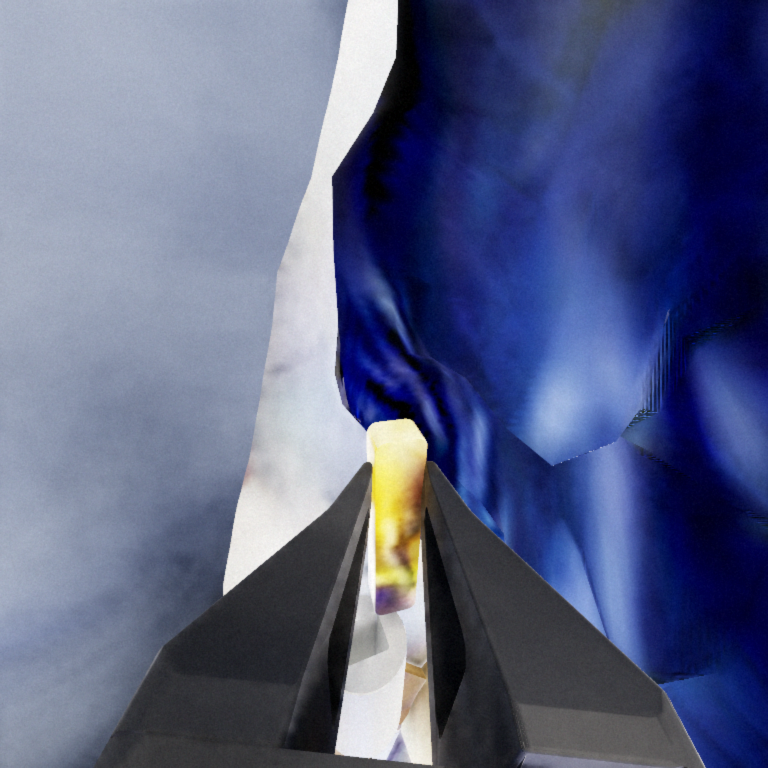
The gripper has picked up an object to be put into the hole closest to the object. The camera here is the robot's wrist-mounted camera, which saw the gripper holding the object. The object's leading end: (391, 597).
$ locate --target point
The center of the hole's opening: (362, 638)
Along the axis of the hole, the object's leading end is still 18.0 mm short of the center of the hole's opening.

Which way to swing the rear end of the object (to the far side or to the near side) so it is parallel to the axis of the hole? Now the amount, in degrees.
far side, 1°

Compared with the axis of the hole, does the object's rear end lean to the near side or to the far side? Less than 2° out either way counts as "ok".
ok

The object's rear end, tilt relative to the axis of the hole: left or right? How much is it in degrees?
left, 1°

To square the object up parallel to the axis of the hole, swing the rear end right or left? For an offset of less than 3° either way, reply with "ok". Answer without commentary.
ok
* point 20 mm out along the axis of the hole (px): (363, 608)
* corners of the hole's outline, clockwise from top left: (336, 628), (377, 612), (390, 648), (345, 667)

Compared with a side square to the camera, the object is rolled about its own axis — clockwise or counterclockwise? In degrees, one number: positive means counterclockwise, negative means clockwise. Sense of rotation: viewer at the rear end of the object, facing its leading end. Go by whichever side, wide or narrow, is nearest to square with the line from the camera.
17
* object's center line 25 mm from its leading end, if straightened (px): (393, 555)
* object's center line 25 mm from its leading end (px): (392, 557)
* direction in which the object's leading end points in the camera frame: [-0.01, 0.92, 0.40]
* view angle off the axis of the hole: 30°

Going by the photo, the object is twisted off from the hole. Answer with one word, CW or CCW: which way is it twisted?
CW

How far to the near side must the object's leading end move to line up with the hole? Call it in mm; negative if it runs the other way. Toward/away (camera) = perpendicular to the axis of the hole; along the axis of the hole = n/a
6.4
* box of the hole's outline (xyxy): [336, 612, 390, 667]

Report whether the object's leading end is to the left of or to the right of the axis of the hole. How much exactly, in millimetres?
right, 11.9 mm

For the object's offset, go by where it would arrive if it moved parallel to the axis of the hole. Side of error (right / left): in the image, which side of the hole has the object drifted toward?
Right
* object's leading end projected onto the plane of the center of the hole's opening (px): (389, 623)

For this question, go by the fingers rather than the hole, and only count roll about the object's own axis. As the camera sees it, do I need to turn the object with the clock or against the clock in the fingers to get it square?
with

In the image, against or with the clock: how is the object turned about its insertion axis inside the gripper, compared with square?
against the clock
